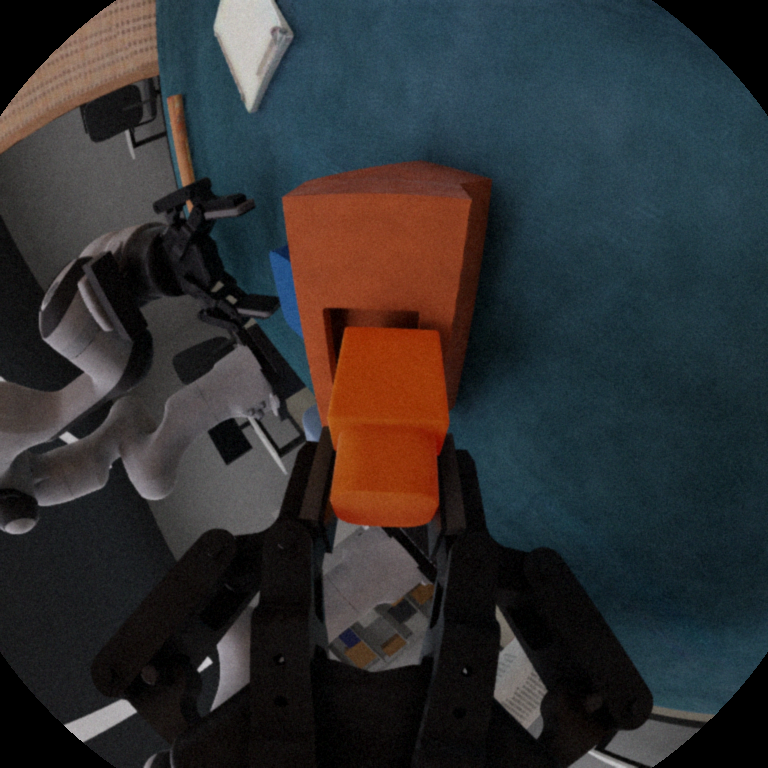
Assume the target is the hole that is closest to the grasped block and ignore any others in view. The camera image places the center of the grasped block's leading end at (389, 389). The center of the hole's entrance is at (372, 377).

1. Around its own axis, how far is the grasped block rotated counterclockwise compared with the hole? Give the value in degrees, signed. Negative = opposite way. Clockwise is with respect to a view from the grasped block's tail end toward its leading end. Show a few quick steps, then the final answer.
Across its leading end, its midline runs from (349, 387) to (428, 391)
Matched to the hole, that would run from (349, 388) to (428, 390)
So it's rolled about 1° clockwise
Answer: -1
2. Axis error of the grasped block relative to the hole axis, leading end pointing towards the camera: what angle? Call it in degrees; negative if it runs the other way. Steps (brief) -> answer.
Leading end at (389, 389)
50 mm back along its center line: (384, 507)
If it were straight, that would be at (380, 505)
The difference has a component of 2.3 px farther from the camera
At about 1.18 px/mm, that's 2.3 / 1.18 = 1.9 mm
Its tail end leans asin(1.9 / 50) = 2° that way, so its leading end points closer to the camera
Answer: 2
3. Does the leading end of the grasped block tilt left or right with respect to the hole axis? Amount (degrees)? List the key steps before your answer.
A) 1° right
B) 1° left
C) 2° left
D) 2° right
Leading end at (389, 389)
50 mm back along its center line: (384, 507)
If it were straight, that would be at (380, 505)
The difference has a component of 4.2 px right
At about 3.15 px/mm, that's 4.2 / 3.15 = 1.3 mm
Its tail end leans asin(1.3 / 50) = 1° that way, so its leading end points left
Answer: B
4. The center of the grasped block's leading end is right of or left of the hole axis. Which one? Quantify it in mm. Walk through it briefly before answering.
Leading end at (389, 389), hole at (372, 377)
Gap along the axis ≈ 4.4 mm
Pushed straight in, it lands at (389, 381)
Its miss has a component of 17.9 px right
Scale that way ≈ 2.41 px/mm
Offset = 17.9 / 2.41 = 7.4 mm
Answer: 7.4 mm right
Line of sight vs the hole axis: 45°
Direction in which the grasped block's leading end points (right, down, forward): [0.04, -0.74, 0.67]
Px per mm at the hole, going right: 2.4
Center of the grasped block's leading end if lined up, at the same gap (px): (371, 384)
